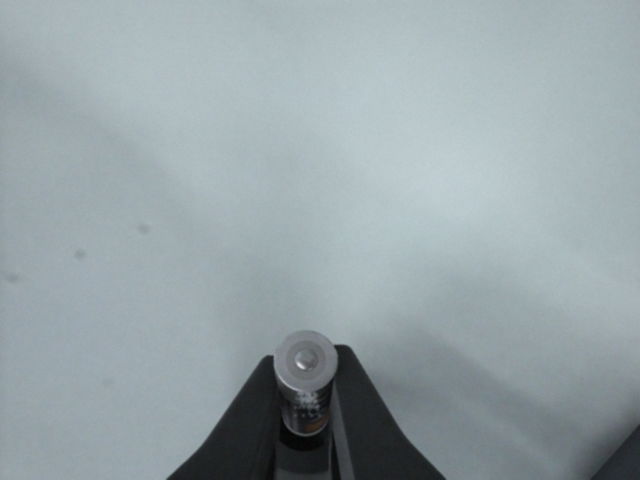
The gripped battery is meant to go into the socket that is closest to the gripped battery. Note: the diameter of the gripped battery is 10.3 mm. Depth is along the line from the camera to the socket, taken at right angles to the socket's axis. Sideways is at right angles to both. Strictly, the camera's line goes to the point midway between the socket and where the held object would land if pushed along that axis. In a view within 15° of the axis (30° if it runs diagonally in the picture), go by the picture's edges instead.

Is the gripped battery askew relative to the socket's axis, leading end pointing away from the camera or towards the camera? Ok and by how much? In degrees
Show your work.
If it were straight, the gripped battery would be seen about 29° from end-on
It's seen about 11° from end-on
Its tail end leans 29 - 11 = 18° towards the camera, so its leading end points away from the camera
So: Away, 18°
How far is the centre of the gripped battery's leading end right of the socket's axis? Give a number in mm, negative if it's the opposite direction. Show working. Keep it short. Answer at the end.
Leading end at (305, 412), socket at (302, 418)
Gap along the axis ≈ 2.7 mm
Pushed straight in, it lands at (303, 418)
Its miss has a component of 0.9 px right
Scale that way ≈ 4.46 px/mm
Offset = 0.9 / 4.46 = 0.2 mm
So: +0.2
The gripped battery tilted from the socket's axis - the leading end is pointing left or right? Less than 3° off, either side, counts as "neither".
Right
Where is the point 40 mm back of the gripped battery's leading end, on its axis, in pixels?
(305, 365)
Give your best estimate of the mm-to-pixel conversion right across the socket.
4.5
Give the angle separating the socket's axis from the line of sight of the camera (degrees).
28°
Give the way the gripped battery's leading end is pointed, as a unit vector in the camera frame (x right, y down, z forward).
[-0.02, 0.45, 0.89]
